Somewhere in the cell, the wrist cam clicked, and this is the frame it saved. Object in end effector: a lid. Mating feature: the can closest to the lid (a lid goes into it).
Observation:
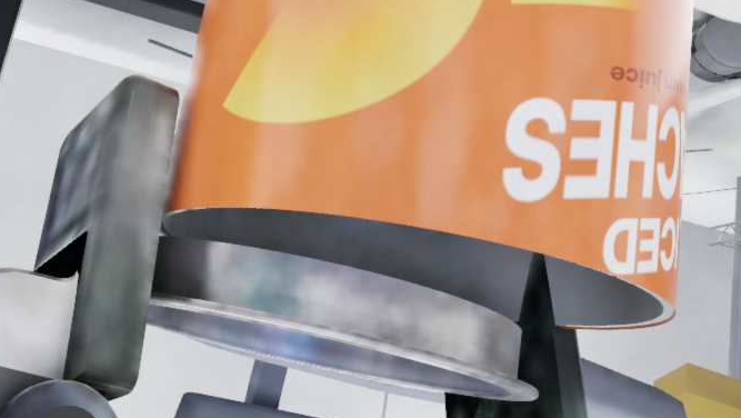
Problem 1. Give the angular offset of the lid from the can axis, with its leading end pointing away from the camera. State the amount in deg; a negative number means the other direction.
0.5

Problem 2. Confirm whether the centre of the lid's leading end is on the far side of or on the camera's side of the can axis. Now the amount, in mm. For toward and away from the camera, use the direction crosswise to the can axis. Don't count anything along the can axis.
Far side, 13.2 mm

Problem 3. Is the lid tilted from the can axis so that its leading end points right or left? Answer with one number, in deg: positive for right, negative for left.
0.9

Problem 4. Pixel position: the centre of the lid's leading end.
(304, 293)

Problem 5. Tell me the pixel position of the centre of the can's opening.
(397, 272)

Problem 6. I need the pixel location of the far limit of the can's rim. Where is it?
(382, 301)

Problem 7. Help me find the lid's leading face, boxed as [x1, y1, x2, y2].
[101, 234, 521, 340]

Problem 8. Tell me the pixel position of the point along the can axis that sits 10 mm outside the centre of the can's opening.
(385, 351)

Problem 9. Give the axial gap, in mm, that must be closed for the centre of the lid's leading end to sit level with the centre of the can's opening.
3.2 mm

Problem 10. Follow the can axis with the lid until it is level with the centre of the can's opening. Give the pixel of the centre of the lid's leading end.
(308, 271)
